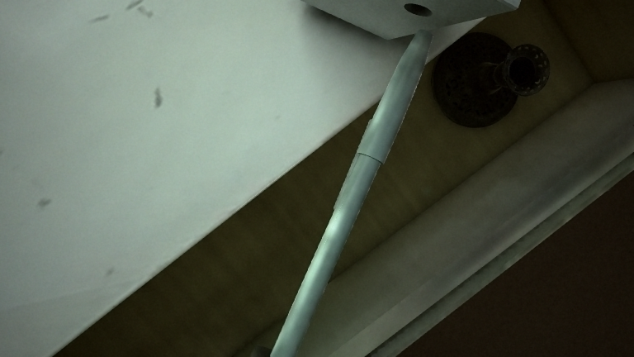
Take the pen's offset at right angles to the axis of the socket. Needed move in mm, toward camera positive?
7.2 mm
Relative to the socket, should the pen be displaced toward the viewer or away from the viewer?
Toward the viewer
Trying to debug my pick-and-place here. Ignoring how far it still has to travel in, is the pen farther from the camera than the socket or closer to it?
Farther
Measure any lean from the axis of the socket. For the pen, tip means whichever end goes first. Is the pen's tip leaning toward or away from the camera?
It's leaning away from the camera.
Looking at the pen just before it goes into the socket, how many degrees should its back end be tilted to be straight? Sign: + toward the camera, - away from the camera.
-9°
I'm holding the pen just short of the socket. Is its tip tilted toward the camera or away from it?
Away from the camera.
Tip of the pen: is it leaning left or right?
Right.
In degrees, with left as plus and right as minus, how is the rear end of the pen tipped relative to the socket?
+5°
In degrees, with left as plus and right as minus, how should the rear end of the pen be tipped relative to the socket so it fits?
-5°
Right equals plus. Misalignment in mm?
5.2 mm
